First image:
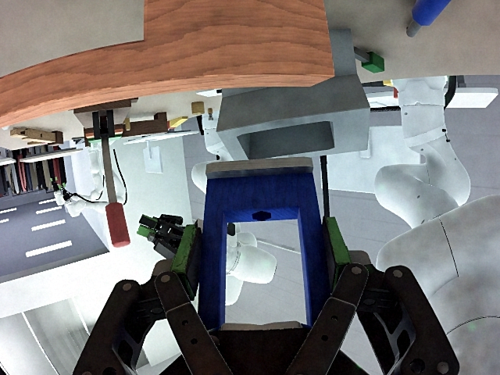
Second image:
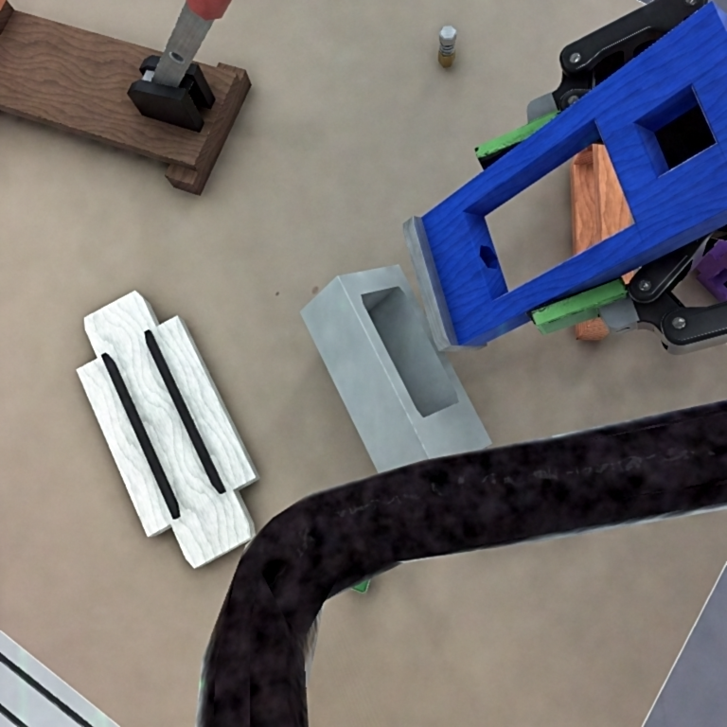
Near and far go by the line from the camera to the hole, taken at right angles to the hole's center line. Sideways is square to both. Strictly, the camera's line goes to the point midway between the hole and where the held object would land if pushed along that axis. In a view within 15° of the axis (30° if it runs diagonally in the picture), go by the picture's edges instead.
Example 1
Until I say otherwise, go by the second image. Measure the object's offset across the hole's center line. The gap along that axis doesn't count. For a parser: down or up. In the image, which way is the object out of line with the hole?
up
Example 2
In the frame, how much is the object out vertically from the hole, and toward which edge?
16.5 mm, toward the top edge
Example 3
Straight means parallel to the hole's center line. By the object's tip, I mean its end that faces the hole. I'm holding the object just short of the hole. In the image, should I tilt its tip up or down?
Down
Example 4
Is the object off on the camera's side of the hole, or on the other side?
the other side
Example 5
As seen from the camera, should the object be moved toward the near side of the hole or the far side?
near
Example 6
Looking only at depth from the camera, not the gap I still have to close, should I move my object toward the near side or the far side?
Toward the near side.
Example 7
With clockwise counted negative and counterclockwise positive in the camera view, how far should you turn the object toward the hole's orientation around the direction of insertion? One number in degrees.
+13°
